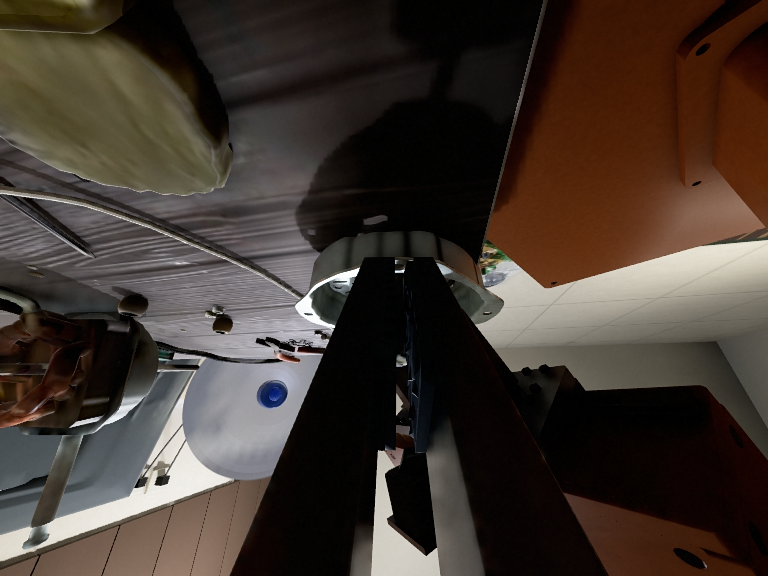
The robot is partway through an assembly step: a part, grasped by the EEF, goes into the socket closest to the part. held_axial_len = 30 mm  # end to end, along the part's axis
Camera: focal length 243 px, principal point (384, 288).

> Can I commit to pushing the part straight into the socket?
Not yet. Move the part 3.1 mm closer to the camera. Then push it straight in.

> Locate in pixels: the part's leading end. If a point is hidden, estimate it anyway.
(397, 276)

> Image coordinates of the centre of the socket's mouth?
(398, 267)

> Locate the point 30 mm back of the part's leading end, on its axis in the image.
(398, 364)

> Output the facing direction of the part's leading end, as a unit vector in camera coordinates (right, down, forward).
[0.02, -0.89, 0.45]

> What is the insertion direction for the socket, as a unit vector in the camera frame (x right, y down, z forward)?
[0.01, -0.90, 0.44]

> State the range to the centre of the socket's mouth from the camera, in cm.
8.4 cm

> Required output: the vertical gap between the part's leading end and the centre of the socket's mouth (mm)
2.0 mm

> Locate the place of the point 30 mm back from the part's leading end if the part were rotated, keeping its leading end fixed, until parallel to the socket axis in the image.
(399, 364)

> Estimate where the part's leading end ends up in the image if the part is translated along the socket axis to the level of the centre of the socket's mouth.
(397, 271)
